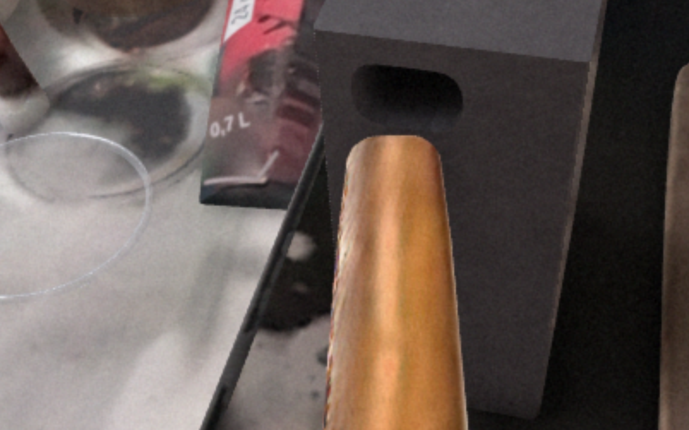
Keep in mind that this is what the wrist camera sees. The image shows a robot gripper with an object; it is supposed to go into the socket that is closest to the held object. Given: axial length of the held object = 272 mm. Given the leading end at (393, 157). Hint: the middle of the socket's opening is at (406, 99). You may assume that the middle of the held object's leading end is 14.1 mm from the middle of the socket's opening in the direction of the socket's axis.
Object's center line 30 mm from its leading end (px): (395, 374)
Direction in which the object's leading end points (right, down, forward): [0.03, -0.77, 0.64]
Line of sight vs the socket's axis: 41.7 degrees
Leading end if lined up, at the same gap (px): (379, 173)
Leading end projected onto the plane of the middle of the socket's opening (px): (420, 82)
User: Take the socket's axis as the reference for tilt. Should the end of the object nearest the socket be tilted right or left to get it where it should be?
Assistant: right
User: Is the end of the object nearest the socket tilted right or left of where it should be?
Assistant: left
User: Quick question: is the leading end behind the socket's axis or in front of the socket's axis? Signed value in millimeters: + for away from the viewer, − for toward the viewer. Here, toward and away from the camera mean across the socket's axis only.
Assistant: -3
